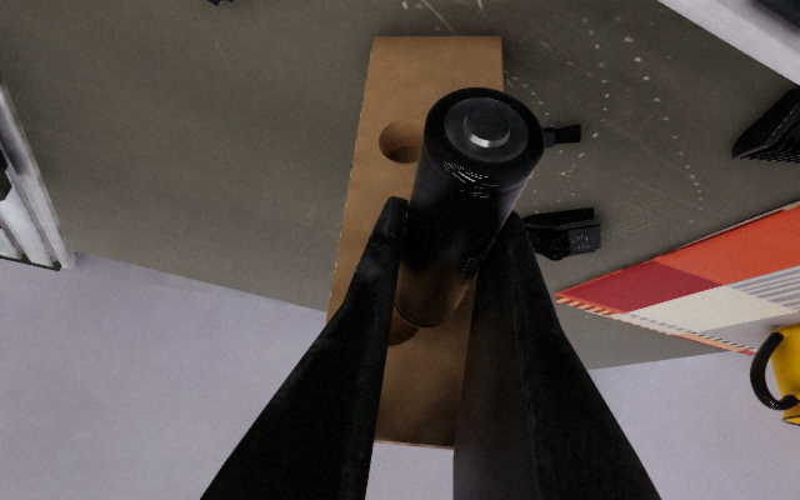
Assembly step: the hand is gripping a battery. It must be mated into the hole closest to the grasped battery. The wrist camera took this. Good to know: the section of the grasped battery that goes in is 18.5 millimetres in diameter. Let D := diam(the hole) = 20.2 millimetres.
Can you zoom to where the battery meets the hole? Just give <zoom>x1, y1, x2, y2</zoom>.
<zoom>270, 130, 550, 410</zoom>
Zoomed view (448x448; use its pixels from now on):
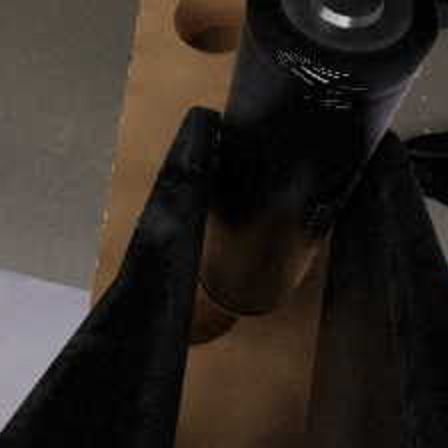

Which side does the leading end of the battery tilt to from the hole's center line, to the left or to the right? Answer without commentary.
Left

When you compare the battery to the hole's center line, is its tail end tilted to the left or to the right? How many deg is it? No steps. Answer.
Right, 10°
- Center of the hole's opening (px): (190, 290)
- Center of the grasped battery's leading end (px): (246, 269)
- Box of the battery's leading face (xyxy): [195, 222, 297, 319]
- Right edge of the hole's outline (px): (245, 279)
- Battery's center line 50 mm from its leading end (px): (308, 105)
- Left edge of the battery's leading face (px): (195, 276)
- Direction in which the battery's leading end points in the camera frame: [-0.09, 0.47, 0.88]
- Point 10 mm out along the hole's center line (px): (184, 272)
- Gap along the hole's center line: 4.9 mm
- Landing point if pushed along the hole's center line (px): (247, 278)
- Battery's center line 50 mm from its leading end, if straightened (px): (234, 117)
